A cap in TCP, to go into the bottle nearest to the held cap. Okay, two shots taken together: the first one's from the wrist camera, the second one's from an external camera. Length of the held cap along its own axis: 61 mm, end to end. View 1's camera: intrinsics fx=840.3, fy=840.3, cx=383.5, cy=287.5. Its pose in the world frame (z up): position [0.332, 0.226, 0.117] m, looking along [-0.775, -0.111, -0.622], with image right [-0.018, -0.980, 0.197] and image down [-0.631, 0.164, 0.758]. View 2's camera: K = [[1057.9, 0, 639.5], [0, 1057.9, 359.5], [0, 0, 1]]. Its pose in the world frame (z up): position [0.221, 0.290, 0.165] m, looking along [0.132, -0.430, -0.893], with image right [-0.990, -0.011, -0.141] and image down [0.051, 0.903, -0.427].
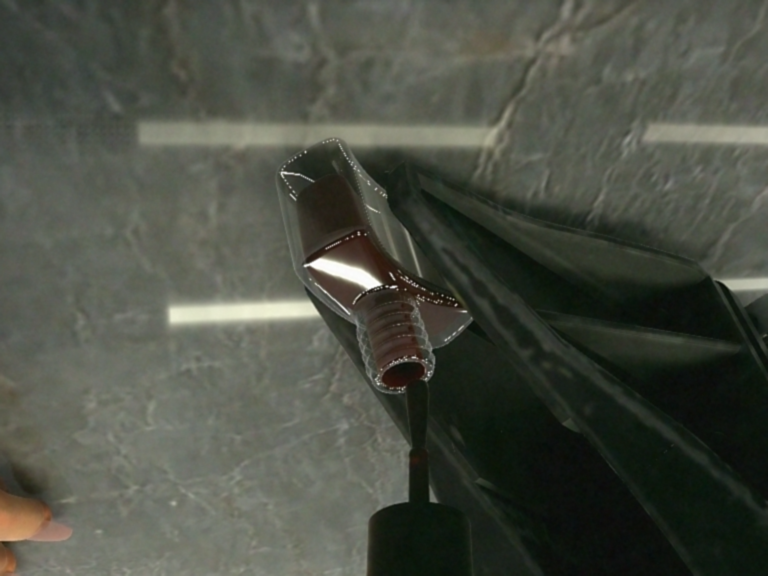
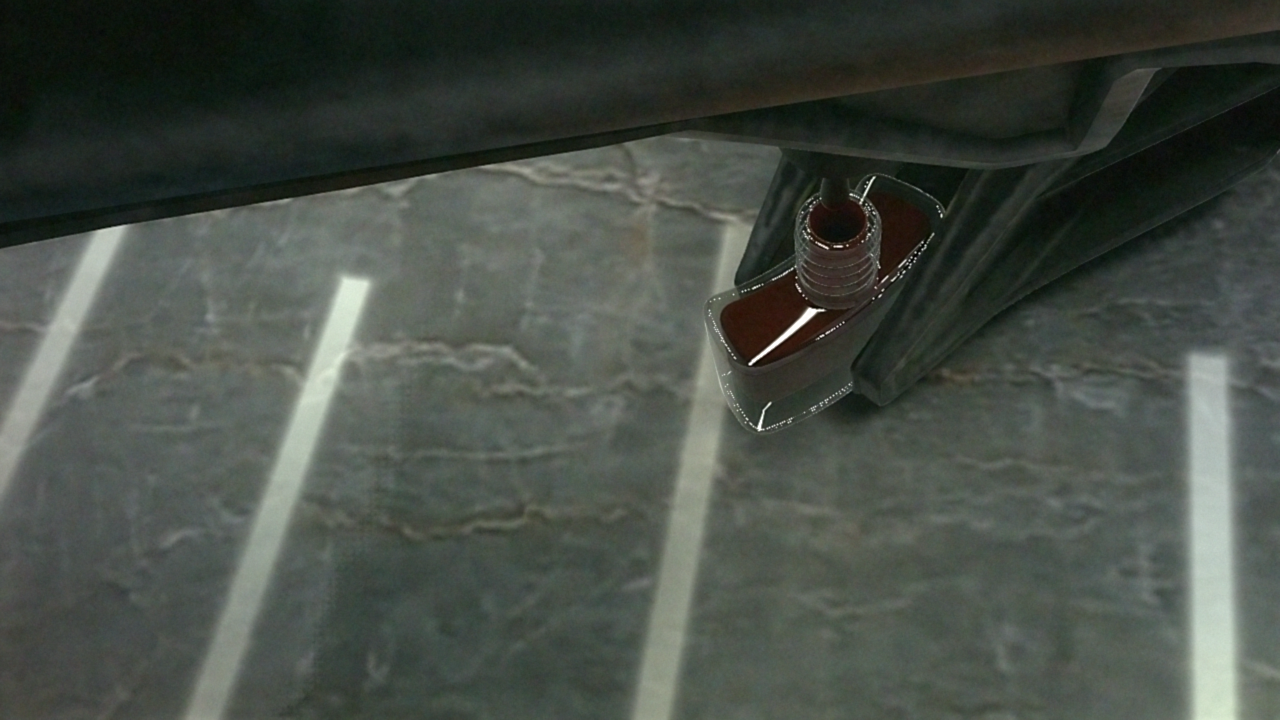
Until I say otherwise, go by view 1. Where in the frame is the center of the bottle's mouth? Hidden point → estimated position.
(403, 375)

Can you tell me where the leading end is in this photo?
(417, 382)

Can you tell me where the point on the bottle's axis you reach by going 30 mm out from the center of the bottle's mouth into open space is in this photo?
(446, 543)

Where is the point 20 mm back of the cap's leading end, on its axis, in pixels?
(417, 493)

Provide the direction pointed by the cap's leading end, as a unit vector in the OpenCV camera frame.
[0.02, -0.76, 0.65]

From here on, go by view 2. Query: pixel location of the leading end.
(834, 199)

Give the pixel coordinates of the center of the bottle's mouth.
(837, 219)

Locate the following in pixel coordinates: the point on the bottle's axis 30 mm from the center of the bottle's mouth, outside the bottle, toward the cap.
(844, 72)

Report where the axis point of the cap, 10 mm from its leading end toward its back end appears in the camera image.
(835, 170)

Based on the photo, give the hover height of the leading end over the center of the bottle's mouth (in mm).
2.2

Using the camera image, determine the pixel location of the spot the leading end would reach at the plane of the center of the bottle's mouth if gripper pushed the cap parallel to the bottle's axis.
(834, 208)

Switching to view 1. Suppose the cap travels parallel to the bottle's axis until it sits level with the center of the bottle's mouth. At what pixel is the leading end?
(414, 372)

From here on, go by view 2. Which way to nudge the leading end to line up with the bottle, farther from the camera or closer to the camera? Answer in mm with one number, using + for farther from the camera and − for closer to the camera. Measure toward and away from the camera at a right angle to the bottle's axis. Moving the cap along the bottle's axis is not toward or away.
-1.8

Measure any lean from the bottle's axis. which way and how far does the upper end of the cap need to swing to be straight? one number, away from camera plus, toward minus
+13°
